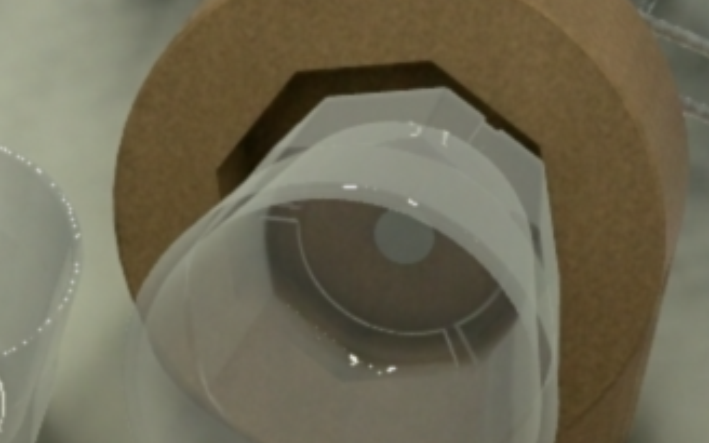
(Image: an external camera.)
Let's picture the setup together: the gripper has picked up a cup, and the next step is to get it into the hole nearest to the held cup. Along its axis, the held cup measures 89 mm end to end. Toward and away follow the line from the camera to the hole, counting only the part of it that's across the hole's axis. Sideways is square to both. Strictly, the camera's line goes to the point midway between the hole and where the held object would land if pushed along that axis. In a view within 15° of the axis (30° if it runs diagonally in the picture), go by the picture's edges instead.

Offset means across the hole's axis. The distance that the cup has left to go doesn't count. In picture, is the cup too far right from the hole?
Yes
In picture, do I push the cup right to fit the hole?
No
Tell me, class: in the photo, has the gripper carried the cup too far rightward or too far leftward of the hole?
It has carried it too far rightward.
